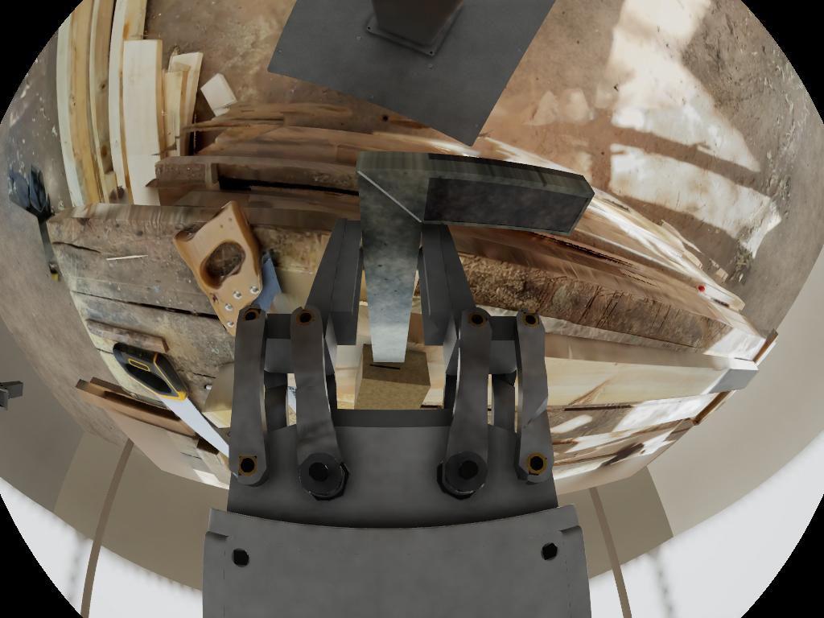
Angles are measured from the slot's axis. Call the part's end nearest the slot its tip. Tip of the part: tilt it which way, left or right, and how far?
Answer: 6° to the left
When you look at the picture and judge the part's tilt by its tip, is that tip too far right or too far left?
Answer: The tip is too far right.
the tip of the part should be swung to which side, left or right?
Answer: left
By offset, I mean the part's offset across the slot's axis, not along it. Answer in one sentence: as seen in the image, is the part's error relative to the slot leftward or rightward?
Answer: Its error is rightward.
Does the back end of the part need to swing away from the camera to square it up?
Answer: Yes
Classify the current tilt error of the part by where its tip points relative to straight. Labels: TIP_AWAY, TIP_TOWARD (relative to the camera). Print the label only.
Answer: TIP_AWAY
